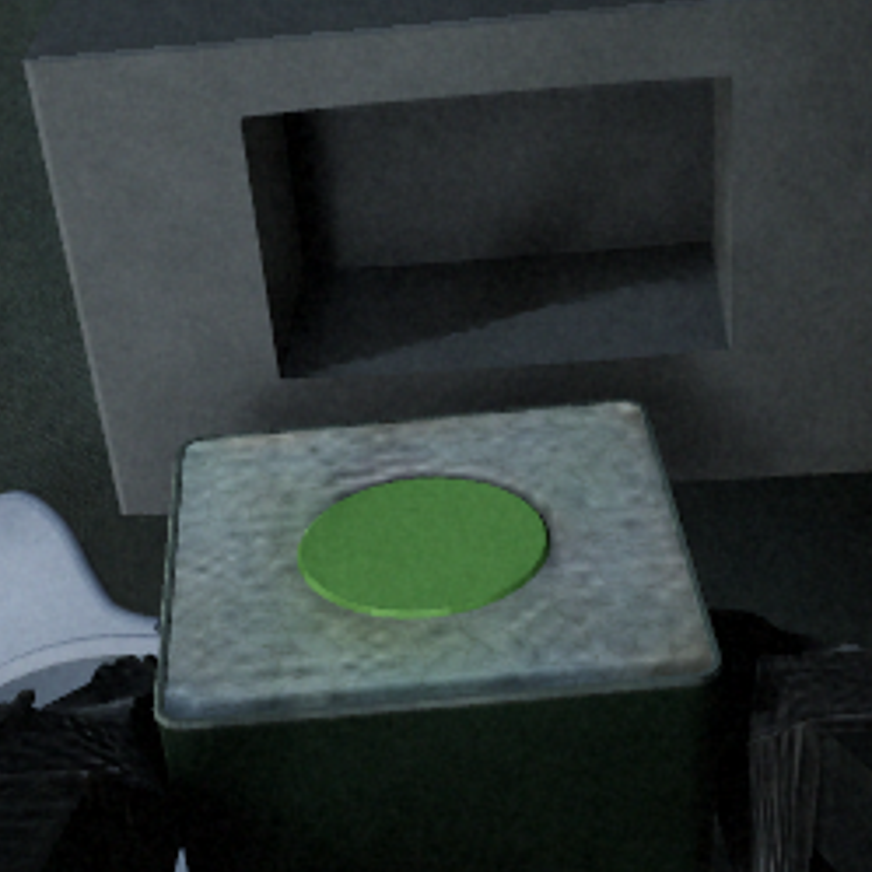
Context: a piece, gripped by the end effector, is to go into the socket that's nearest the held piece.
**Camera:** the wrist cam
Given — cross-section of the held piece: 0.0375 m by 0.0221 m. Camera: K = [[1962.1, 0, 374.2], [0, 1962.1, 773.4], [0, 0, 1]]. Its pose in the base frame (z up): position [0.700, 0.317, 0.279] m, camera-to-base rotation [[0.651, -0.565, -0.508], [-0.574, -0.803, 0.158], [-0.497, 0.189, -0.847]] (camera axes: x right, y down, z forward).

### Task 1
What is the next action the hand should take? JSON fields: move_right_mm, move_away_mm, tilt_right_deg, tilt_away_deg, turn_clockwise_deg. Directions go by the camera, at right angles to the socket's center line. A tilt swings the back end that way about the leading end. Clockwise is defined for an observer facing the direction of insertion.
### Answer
{"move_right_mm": 4.4, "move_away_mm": -18.8, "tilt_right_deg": -6, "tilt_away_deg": 0, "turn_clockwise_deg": -2}
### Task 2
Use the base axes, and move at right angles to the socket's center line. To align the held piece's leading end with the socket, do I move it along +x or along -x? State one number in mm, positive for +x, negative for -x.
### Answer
17.5
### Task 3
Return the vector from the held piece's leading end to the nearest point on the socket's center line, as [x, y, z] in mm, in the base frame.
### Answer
[17.5, 6.7, 4.9]
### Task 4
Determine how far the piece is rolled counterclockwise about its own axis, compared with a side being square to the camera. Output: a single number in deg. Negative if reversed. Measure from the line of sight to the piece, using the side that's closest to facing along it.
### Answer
-1
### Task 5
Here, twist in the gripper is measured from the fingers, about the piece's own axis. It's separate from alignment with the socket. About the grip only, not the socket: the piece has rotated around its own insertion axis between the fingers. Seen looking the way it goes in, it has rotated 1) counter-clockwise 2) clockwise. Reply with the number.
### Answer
1
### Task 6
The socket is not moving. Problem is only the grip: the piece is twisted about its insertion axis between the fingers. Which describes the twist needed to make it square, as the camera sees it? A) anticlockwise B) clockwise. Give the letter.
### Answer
B
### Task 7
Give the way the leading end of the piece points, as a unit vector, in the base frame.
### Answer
[-0.06, 0.65, -0.76]
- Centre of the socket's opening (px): [492, 236]
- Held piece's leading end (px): [418, 530]
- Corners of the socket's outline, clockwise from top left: [239, 114], [732, 72], [731, 351], [279, 382]
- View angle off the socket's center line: 23°
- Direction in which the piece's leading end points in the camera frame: [-0.04, -0.63, 0.78]
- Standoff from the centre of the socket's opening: 16.8 mm
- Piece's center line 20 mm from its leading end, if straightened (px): [406, 671]
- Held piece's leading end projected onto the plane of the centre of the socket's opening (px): [428, 432]
